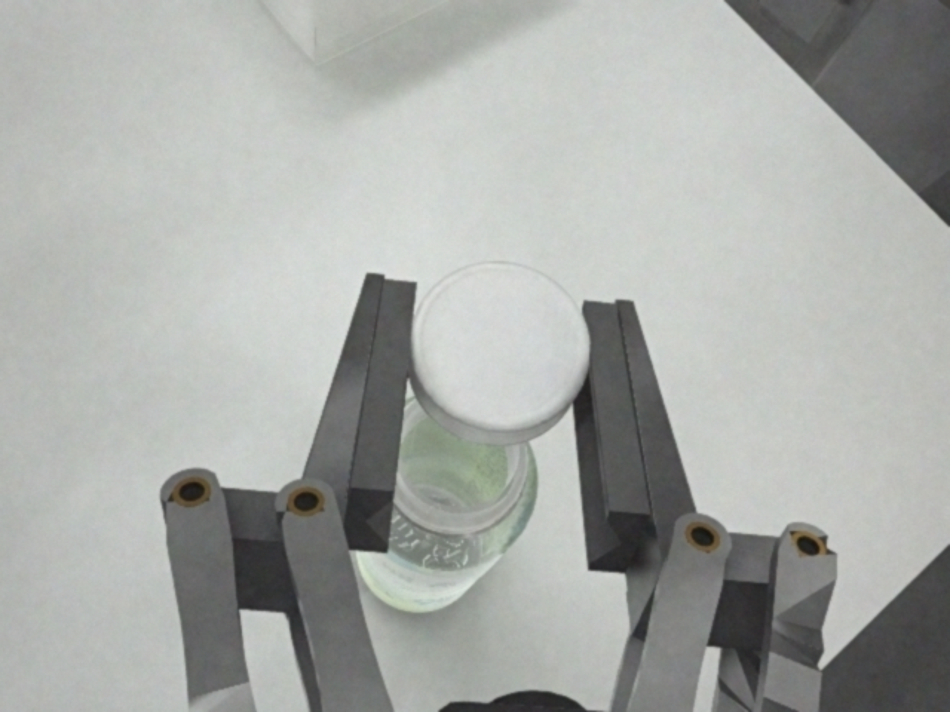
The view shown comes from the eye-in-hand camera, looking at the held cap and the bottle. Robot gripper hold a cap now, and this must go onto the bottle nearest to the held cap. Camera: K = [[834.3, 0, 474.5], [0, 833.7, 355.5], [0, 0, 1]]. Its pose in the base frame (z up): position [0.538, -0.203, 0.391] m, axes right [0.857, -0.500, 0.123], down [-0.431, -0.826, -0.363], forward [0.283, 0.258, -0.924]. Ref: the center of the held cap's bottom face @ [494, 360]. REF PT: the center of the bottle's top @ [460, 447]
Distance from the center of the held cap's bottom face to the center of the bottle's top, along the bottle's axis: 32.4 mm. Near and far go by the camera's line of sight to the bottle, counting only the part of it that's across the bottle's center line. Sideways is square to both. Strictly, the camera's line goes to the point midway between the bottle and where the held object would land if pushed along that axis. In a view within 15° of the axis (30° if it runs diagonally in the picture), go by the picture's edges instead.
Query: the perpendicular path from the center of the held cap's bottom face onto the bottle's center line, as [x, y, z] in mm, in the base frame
[-9.9, -8.1, 0.0]
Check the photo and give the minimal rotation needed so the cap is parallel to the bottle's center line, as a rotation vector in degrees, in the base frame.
[-1, 3, 0]
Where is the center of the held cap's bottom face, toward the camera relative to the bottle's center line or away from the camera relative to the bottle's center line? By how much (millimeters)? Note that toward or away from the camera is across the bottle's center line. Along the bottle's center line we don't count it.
away, 12.7 mm
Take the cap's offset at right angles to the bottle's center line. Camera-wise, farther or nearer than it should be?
Farther
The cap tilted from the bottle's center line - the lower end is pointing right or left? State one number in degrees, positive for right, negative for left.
1
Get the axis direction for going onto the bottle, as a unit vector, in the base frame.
[0.00, 0.00, -1.00]
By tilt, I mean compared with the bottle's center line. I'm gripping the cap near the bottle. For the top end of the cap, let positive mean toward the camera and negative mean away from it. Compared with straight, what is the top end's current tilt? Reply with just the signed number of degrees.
3
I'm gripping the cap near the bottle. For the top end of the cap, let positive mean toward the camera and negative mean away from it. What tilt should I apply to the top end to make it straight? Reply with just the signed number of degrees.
-3
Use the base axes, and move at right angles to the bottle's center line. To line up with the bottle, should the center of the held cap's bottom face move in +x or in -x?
-x
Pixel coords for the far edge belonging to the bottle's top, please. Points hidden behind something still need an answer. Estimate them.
[483, 388]
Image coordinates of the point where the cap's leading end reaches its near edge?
[462, 440]
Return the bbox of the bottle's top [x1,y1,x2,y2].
[393, 384, 525, 513]
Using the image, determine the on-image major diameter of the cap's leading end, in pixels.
176 px
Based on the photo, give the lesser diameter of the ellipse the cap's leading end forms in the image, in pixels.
164 px
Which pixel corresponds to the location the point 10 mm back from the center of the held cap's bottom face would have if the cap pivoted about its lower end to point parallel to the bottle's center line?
[501, 344]
